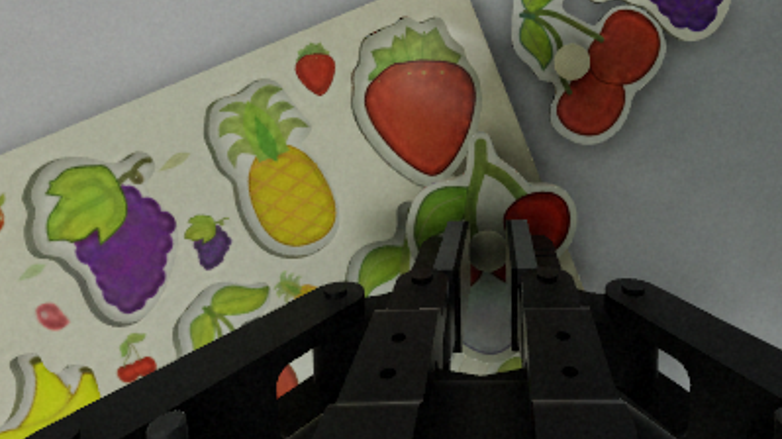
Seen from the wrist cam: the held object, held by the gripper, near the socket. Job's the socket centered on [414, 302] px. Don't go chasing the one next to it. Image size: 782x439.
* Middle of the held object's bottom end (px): (484, 247)
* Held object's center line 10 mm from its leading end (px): (483, 258)
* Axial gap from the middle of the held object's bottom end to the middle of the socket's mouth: 21.8 mm
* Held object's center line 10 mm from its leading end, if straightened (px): (483, 259)
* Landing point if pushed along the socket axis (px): (485, 227)
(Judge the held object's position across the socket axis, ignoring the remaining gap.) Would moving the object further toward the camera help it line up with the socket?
No
